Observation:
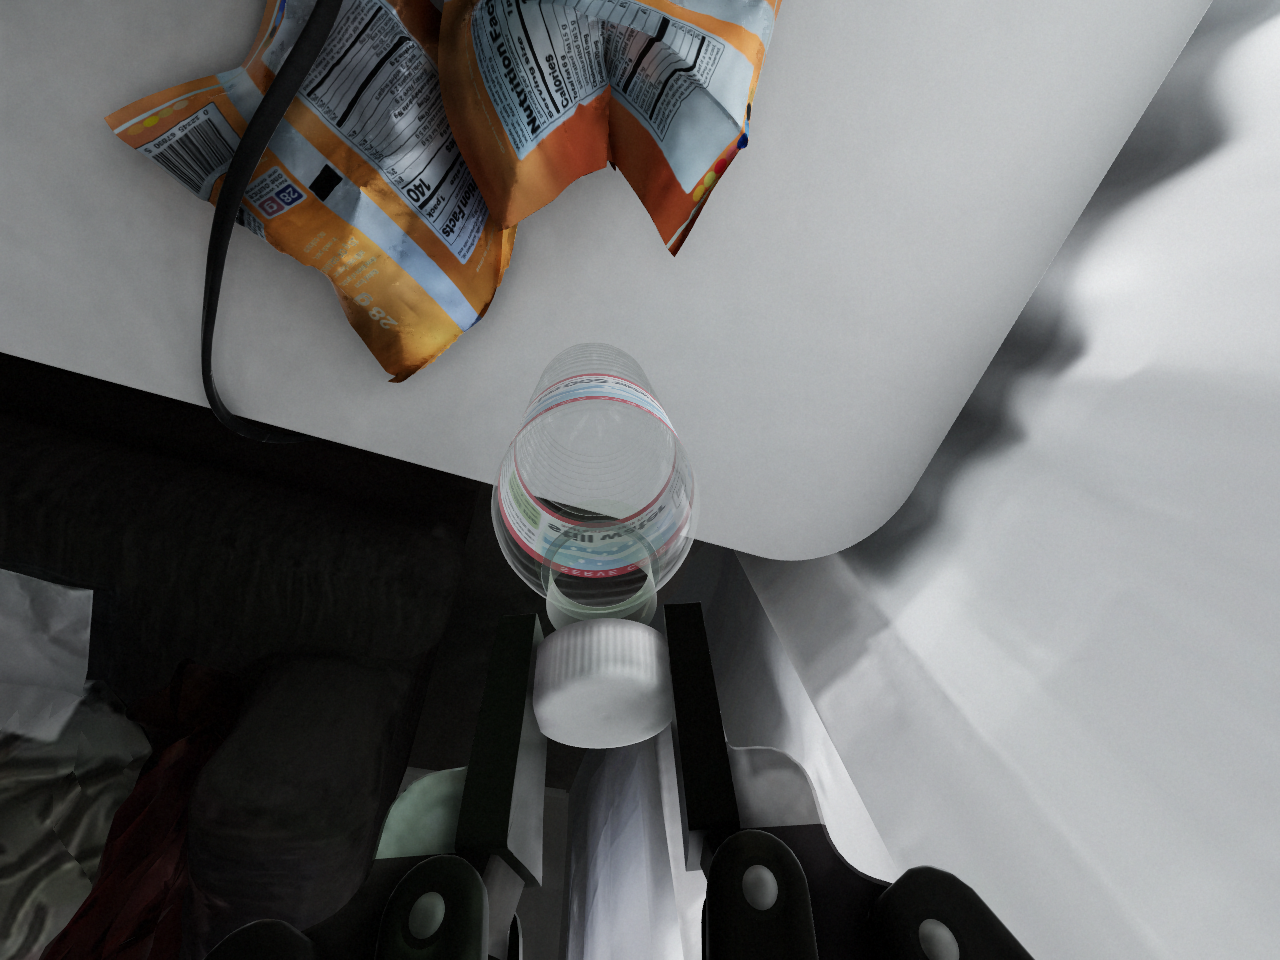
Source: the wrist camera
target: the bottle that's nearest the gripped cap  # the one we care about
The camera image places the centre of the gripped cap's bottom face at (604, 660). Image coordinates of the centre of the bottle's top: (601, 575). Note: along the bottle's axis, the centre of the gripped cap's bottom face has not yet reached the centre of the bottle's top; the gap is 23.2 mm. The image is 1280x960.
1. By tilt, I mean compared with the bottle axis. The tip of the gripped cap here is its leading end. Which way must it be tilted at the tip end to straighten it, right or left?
left
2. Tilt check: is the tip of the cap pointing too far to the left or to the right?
right
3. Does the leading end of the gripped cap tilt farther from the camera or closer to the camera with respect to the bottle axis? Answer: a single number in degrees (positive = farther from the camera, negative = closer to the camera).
-15
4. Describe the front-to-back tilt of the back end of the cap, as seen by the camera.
Leaning away from the camera
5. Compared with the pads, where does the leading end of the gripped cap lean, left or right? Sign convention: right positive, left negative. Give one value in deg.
-1
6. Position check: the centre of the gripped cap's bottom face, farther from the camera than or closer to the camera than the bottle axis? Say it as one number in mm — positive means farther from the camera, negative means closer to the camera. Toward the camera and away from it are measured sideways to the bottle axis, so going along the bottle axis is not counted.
+4
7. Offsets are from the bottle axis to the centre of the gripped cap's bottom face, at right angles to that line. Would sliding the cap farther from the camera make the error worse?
Yes
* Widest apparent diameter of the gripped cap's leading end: 139 px
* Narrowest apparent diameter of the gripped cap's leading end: 78 px
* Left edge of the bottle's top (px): (540, 578)
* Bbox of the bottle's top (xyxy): [541, 523, 659, 622]
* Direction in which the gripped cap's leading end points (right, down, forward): [-0.07, -0.62, 0.78]
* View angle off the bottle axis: 34°
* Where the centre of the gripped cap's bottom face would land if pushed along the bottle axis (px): (601, 589)
